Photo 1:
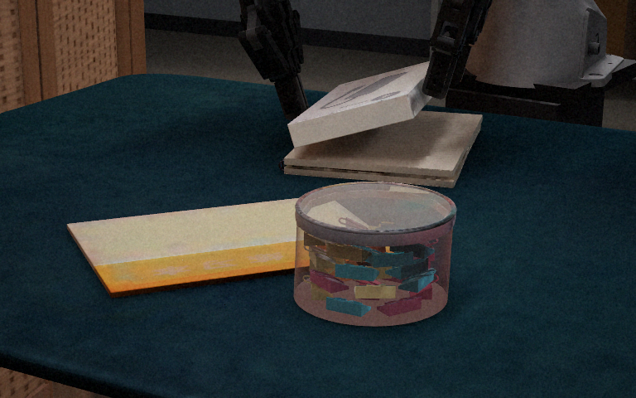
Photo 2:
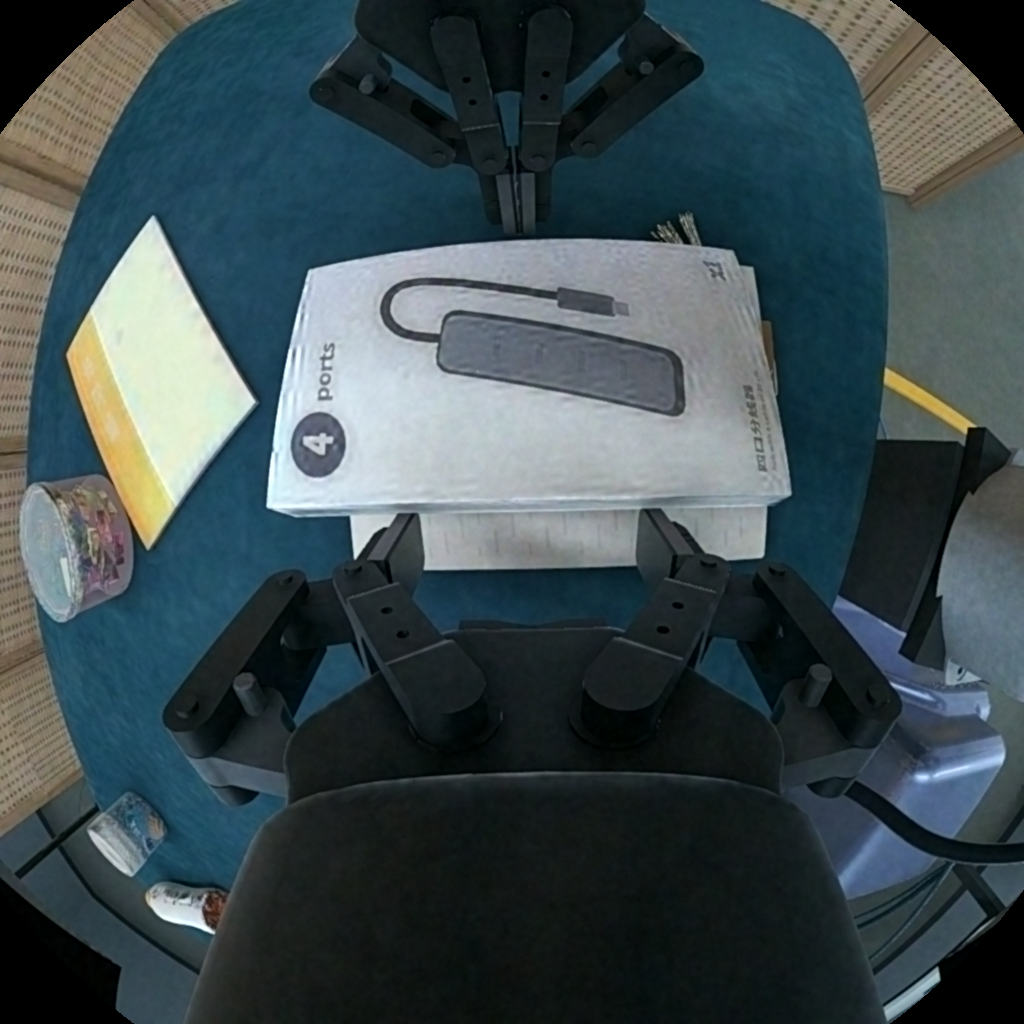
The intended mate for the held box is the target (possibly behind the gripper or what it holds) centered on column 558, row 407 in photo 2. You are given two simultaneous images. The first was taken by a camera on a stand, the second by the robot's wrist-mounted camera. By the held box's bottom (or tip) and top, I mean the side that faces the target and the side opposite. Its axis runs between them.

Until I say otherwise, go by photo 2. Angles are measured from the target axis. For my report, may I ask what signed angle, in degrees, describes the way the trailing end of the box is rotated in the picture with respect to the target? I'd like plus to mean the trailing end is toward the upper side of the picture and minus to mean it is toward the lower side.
+17.8°
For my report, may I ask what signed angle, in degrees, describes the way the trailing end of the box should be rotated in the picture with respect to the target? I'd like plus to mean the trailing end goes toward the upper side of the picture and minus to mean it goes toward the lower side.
-17.8°
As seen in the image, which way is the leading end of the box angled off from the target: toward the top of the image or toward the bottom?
bottom
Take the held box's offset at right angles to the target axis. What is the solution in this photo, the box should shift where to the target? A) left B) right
B
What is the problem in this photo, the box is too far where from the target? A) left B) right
A
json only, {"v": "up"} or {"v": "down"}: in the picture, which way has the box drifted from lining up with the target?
{"v": "up"}
